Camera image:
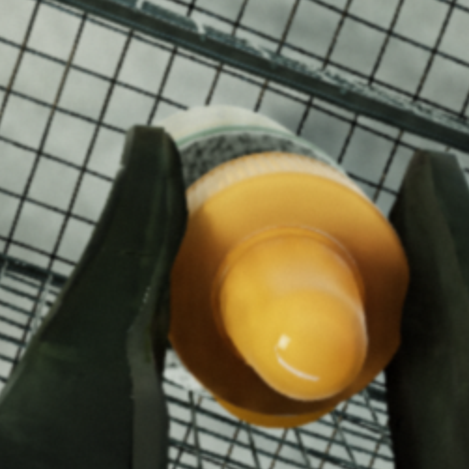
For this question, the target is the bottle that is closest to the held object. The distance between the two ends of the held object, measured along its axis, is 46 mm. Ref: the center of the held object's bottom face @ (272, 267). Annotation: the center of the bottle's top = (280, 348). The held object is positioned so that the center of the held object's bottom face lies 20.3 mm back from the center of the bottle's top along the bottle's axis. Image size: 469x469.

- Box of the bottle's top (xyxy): [197, 267, 363, 427]
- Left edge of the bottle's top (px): (196, 348)
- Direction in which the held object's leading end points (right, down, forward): [0.03, -0.17, 0.99]
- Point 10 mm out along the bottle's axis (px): (288, 366)
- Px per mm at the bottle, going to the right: 6.6
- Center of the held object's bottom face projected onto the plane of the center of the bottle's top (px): (256, 242)

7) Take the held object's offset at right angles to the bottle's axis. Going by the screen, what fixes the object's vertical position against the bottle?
Bring it lower

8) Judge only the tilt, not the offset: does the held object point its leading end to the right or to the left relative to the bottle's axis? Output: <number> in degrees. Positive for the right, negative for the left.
1

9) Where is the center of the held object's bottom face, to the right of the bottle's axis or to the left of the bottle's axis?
Left

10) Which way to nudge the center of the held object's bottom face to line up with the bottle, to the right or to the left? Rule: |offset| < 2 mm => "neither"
Right
